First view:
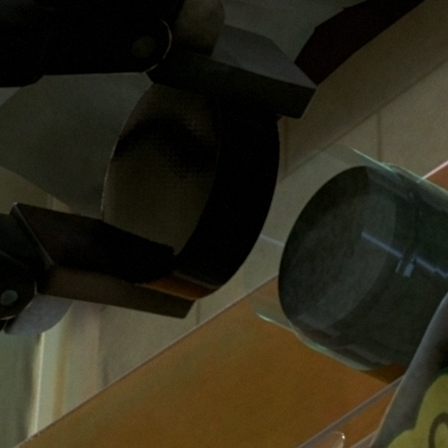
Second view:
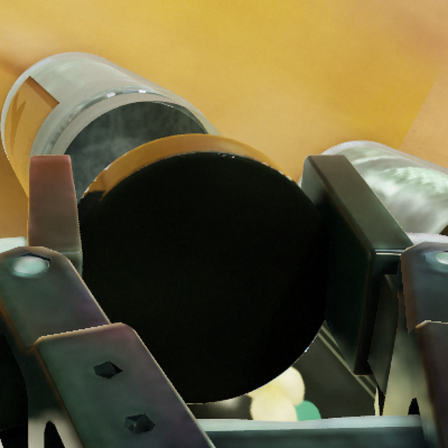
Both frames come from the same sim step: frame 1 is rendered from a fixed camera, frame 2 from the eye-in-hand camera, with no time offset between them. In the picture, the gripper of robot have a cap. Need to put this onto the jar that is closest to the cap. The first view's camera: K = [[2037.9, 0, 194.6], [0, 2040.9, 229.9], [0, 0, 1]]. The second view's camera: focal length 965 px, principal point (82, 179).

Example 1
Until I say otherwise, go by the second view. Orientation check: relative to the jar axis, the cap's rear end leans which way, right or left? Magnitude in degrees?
8 degrees left
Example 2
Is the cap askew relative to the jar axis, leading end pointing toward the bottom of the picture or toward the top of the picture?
Up
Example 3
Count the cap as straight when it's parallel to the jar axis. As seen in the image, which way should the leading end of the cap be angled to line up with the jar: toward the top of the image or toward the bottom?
bottom
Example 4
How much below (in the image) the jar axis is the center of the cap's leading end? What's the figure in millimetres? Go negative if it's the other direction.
4.3
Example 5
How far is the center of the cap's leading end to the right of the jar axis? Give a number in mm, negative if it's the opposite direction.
1.1
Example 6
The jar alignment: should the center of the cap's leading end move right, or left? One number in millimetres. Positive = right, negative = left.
-1.1
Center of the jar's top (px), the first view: (335, 246)
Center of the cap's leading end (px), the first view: (214, 189)
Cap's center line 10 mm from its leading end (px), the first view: (172, 176)
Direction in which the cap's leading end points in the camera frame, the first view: [0.83, 0.24, 0.50]
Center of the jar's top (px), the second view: (138, 187)
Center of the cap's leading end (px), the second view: (190, 256)
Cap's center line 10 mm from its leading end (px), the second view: (199, 277)
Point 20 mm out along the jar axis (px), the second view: (163, 212)
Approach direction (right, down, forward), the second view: [-0.18, -0.22, 0.96]
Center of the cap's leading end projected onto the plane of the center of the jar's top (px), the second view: (143, 207)
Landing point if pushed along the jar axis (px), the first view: (345, 254)
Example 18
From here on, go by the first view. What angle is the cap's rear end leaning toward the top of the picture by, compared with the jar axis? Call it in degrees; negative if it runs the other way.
-8
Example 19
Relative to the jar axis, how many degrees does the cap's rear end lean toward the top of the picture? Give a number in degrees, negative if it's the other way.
-8
